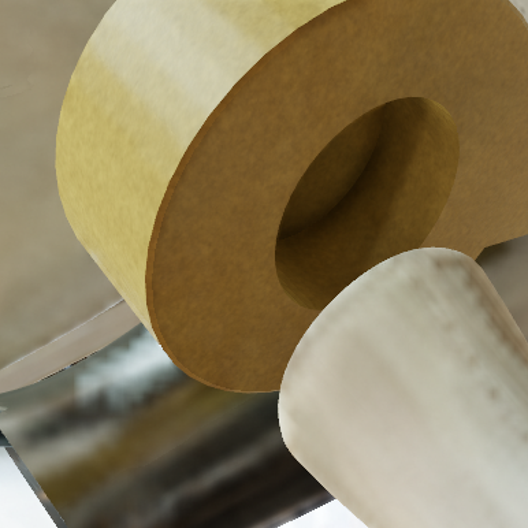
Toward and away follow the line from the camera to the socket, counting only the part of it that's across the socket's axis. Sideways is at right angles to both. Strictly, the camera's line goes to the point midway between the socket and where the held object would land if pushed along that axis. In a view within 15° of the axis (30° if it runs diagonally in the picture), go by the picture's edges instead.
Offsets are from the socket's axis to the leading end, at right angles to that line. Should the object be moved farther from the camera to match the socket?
Yes
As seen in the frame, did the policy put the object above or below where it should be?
Below
